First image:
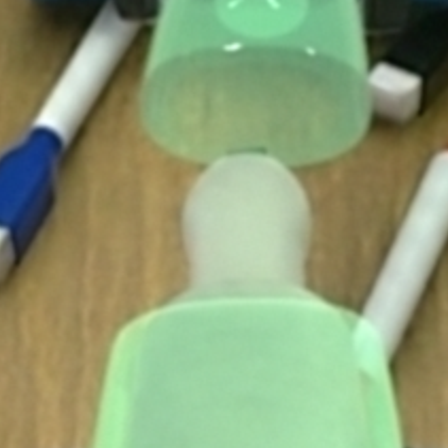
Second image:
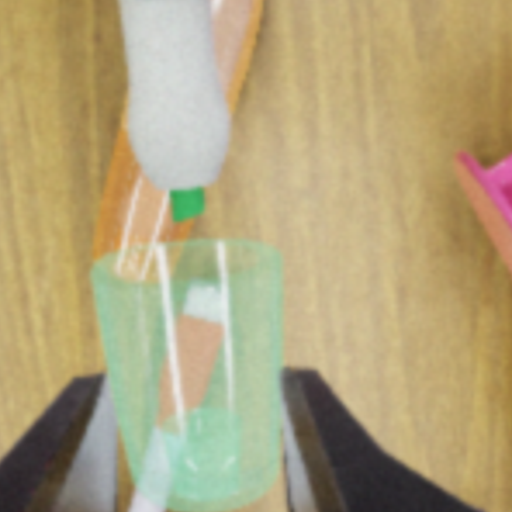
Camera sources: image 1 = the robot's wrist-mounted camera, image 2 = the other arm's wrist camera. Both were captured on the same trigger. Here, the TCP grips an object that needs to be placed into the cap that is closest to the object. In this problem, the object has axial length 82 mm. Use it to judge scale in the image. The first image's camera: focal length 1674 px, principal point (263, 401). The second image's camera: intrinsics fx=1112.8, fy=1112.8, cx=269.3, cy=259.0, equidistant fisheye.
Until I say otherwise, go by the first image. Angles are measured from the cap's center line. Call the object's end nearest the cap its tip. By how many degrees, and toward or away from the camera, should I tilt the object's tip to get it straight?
4 degrees, away from the camera.

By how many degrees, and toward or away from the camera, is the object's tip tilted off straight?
4 degrees, toward the camera.

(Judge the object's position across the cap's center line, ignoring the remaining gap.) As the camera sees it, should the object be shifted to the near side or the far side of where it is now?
the near side

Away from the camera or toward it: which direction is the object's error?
Away from the camera.

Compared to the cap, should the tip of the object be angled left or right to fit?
Right.

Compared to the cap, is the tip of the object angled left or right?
Left.

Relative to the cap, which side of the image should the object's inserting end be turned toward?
Right
